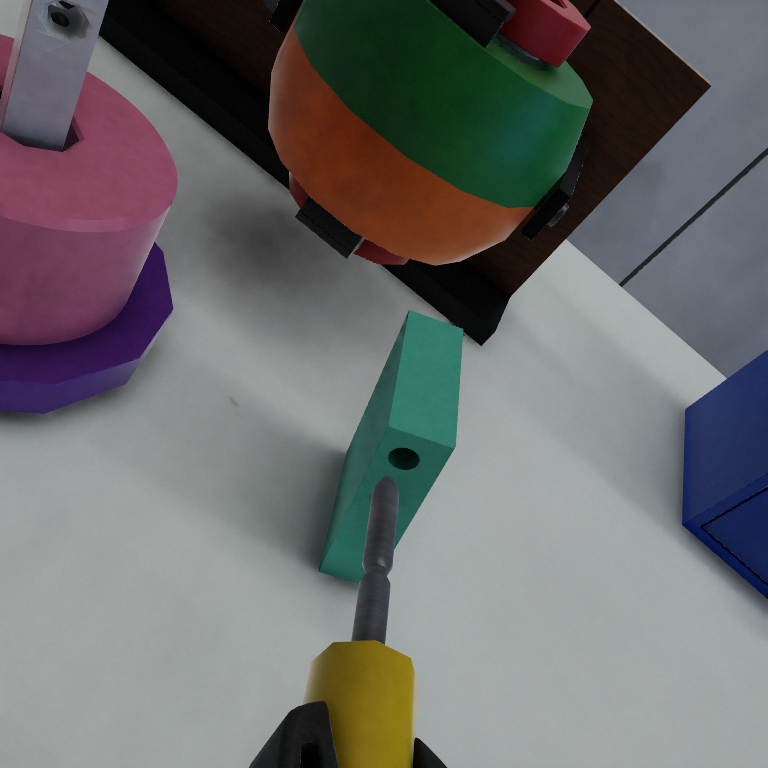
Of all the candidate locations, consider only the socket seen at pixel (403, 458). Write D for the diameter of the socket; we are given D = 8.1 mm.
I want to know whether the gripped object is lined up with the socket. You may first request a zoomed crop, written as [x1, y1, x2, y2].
[240, 340, 540, 640]
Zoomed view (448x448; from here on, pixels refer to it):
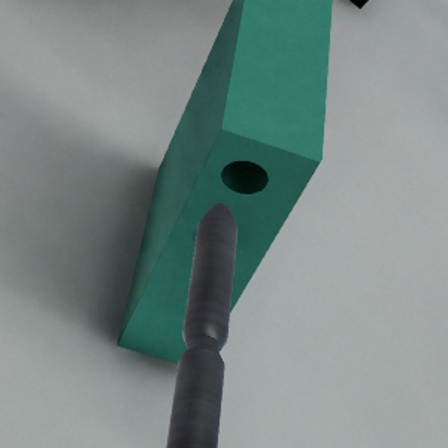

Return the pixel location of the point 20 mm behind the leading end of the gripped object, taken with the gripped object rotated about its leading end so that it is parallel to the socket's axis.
x=201, y=319

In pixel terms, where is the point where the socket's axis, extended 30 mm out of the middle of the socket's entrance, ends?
x=223, y=323

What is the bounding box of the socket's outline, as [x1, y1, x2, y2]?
[221, 160, 268, 193]

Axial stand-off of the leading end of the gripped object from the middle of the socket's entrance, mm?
16.7 mm

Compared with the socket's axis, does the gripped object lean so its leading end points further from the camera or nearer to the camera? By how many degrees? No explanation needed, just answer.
6° further

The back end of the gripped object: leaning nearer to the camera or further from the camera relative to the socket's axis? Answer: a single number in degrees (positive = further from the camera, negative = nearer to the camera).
-6

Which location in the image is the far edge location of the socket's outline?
x=242, y=193

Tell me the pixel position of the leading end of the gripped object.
x=219, y=210

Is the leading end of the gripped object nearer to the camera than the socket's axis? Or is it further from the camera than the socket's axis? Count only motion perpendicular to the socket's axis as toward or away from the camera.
nearer

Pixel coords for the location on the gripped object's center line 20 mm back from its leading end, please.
x=208, y=310

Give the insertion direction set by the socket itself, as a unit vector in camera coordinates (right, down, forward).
[0.13, -0.64, 0.76]

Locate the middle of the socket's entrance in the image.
x=244, y=177

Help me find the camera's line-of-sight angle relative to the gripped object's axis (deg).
42

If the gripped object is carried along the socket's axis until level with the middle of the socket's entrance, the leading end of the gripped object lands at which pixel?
x=232, y=135
